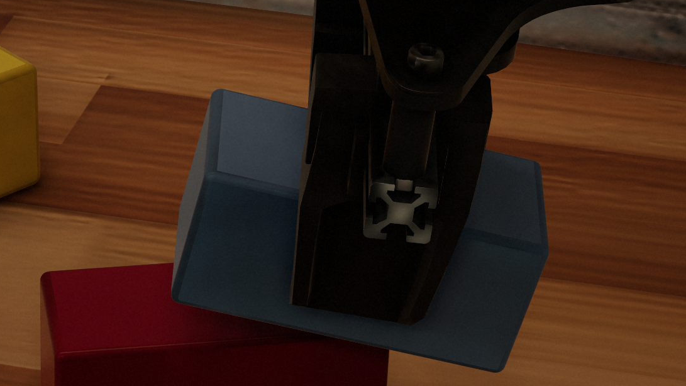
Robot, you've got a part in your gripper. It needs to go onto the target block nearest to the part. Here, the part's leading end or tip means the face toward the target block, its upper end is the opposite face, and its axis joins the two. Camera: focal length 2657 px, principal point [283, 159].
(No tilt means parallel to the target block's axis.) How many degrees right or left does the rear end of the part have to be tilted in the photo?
13° left.
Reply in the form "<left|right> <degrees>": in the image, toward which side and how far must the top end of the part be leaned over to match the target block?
left 13
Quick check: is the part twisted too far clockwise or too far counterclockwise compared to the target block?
clockwise
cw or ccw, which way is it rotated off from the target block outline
cw
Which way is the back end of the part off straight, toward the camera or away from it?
Toward the camera, by 6°.
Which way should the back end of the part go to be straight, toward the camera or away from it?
Away from the camera, by 6°.
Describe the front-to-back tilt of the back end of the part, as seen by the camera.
Leaning toward the camera
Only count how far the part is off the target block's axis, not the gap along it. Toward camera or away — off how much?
11.6 mm toward the camera.
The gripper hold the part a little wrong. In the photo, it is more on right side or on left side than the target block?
Right side
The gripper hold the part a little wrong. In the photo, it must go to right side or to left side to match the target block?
Left side
